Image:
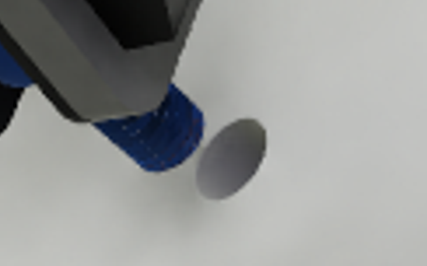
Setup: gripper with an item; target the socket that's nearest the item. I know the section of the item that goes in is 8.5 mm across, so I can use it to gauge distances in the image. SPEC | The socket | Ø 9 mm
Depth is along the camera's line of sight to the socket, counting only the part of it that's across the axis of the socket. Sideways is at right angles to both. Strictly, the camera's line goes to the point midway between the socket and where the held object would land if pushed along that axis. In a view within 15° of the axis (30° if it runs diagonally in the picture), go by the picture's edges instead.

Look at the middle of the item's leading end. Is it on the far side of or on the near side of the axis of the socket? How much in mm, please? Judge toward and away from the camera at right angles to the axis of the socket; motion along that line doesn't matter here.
Far side, 4.0 mm
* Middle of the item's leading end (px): [172, 139]
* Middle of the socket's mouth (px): [229, 159]
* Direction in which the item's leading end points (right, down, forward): [0.67, 0.40, 0.63]

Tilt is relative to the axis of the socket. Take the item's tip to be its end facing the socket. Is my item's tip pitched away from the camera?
Yes.

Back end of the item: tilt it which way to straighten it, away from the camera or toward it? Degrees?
Away from the camera, 6°
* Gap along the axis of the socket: 4.3 mm
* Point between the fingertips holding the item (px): [30, 7]

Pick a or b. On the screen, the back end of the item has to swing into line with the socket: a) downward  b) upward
a

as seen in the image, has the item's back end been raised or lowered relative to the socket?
it's been raised.
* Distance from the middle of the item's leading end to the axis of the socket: 4.3 mm
